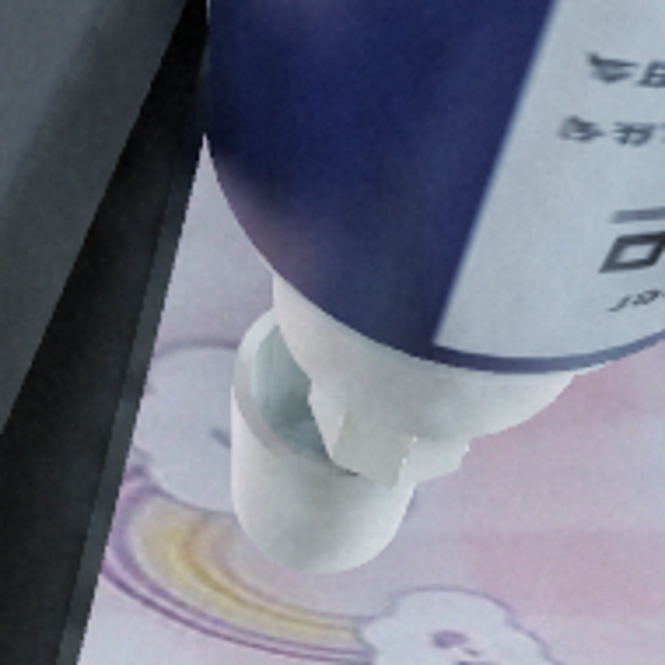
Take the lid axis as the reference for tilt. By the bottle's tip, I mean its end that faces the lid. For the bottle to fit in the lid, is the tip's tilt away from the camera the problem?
Yes
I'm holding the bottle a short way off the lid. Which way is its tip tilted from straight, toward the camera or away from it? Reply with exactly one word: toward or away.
away
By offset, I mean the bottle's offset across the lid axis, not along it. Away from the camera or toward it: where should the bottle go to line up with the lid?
Away from it
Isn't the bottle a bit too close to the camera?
Yes
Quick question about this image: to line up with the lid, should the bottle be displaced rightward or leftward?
It should be displaced leftward.
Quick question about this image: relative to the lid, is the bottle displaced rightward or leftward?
It's displaced rightward.
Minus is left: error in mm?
4.9 mm
